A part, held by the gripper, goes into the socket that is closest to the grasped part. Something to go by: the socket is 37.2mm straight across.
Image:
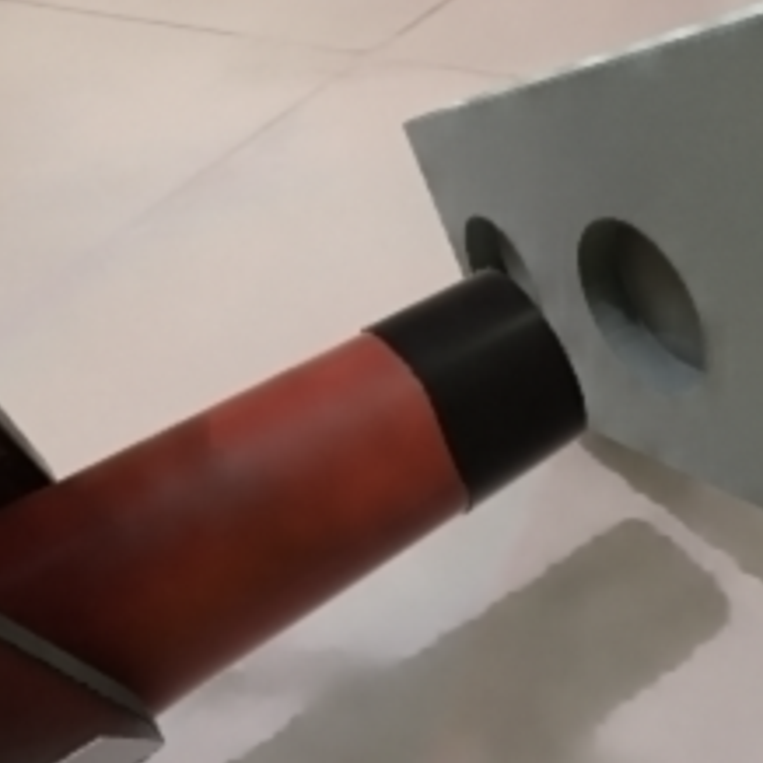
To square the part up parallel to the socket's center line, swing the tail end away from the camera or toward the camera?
Toward
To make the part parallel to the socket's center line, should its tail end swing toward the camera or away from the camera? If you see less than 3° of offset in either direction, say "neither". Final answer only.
neither
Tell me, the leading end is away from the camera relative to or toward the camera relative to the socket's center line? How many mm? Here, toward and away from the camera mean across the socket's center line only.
Away, 1.2 mm
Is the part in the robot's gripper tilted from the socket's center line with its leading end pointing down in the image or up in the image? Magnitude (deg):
Up, 1°
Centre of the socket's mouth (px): (636, 309)
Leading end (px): (529, 355)
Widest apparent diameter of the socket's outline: 197 px
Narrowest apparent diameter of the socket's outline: 97 px
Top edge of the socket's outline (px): (589, 223)
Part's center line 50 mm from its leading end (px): (267, 506)
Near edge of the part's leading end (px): (559, 337)
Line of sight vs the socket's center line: 61°
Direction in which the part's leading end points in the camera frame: [0.81, -0.47, 0.35]
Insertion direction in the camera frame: [0.81, -0.45, 0.38]
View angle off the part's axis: 72°
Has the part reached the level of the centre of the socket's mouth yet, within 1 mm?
No
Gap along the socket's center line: 22.9 mm
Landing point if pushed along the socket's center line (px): (628, 301)
